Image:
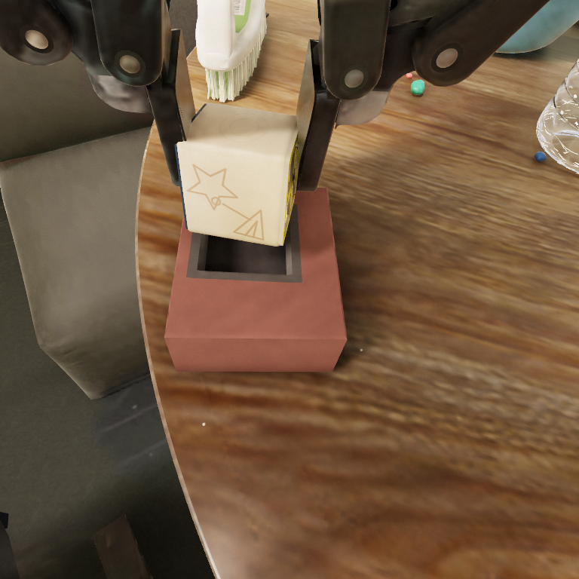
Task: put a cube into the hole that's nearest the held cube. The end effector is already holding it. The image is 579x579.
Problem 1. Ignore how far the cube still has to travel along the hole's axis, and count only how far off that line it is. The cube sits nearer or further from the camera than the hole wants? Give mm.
Further, 1.5 mm.
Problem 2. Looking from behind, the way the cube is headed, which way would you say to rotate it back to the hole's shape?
Counterclockwise.
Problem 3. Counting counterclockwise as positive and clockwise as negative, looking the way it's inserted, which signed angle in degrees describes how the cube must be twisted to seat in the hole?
11°
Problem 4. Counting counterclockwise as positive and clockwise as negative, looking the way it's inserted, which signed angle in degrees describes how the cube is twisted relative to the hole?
-11°
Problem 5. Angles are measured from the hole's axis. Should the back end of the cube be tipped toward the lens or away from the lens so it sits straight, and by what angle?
Toward the lens, 11°
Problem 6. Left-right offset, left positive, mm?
0.7 mm
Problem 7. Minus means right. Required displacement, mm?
-0.7 mm
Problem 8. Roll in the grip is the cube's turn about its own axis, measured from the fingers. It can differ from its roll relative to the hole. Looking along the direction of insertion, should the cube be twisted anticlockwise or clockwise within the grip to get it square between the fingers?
anticlockwise
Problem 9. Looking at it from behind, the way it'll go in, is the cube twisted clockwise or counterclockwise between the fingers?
clockwise
